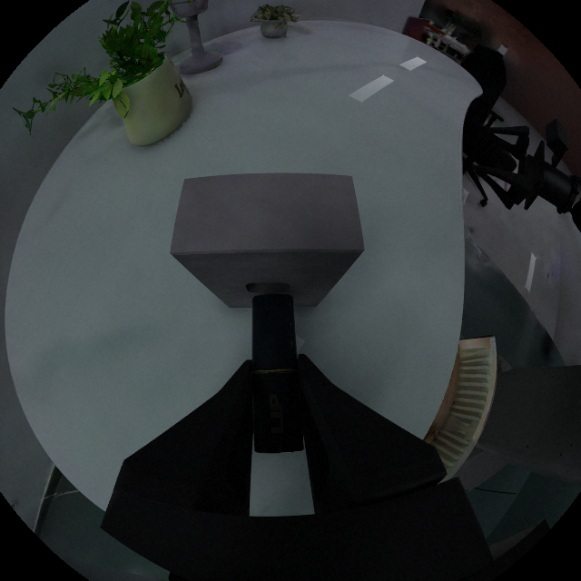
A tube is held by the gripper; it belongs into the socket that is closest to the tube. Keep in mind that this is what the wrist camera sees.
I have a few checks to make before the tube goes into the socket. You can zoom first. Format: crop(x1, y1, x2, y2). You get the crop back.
crop(140, 230, 400, 490)
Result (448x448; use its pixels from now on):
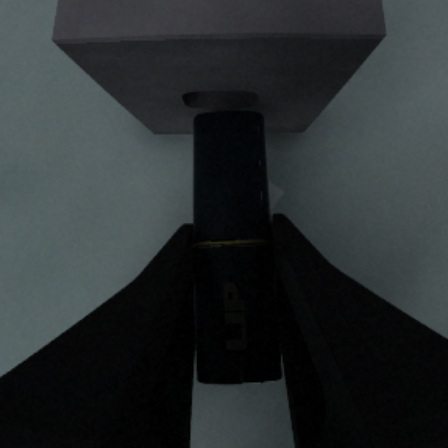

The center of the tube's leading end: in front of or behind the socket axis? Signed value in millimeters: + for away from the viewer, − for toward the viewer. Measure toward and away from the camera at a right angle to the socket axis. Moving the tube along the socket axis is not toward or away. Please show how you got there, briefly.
Leading end at (228, 124), socket at (220, 100)
Gap along the axis ≈ 6.4 mm
Pushed straight in, it lands at (228, 103)
Its miss has a component of 3.8 px away from the viewer
Scale that way ≈ 0.83 px/mm
Offset = 3.8 / 0.83 = 4.6 mm
Answer: +4.6

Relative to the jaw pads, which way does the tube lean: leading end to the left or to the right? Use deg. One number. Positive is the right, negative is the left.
-1

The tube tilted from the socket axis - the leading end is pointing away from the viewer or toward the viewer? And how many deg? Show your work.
If it were straight, the tube would be seen about 79° from end-on
It's seen about 64° from end-on
Its rear end leans 79 - 64 = 15° toward the viewer, so its leading end points away from the viewer
Answer: away, 15°

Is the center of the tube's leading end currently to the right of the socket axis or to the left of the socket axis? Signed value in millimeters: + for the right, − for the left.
+2.4

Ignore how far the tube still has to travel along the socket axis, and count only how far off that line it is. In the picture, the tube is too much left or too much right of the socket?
Too much right
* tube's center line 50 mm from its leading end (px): (235, 296)
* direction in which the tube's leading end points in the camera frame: [-0.06, -0.87, 0.48]
